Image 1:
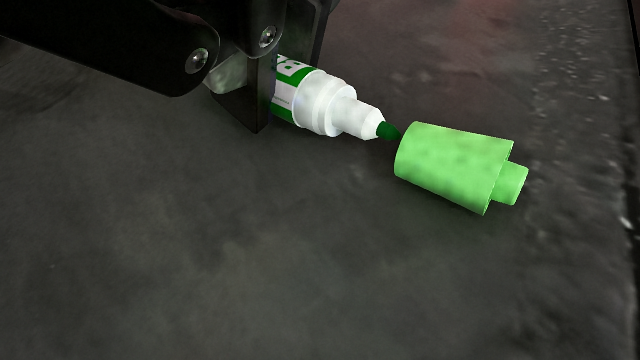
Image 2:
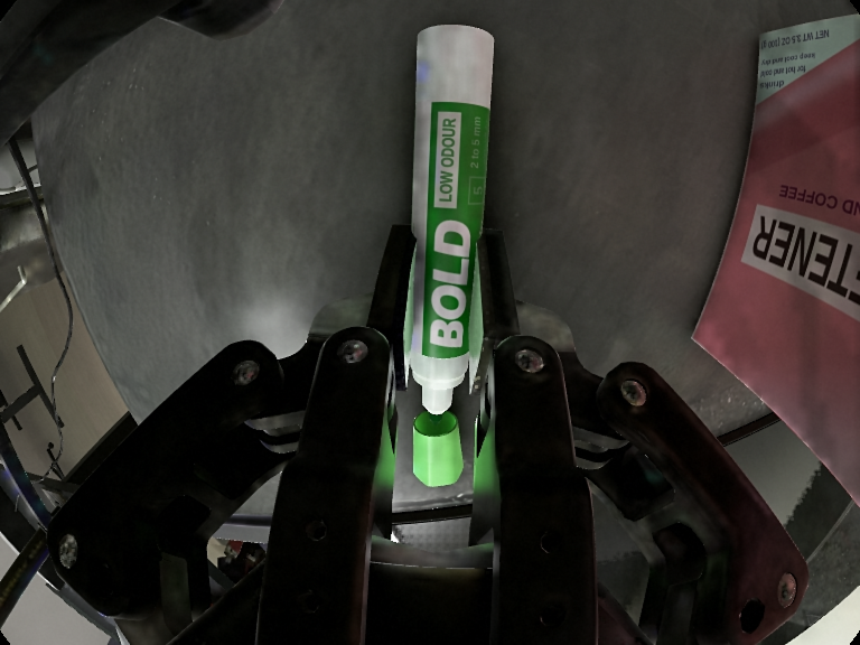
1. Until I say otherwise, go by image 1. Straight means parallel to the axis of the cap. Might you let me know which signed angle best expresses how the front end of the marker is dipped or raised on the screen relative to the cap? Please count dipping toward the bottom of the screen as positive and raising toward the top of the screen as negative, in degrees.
+5°
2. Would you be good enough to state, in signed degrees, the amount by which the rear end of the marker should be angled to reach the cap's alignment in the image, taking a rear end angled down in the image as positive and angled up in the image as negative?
+5°
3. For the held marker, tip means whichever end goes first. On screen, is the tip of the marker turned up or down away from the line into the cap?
down
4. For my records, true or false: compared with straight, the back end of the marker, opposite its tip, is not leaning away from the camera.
False
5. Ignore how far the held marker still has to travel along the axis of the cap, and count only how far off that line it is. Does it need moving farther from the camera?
Yes.
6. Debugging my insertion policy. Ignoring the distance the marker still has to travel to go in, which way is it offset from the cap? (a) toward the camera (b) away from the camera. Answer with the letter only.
a
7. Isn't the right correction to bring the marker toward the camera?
No
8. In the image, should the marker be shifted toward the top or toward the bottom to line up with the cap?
Toward the bottom
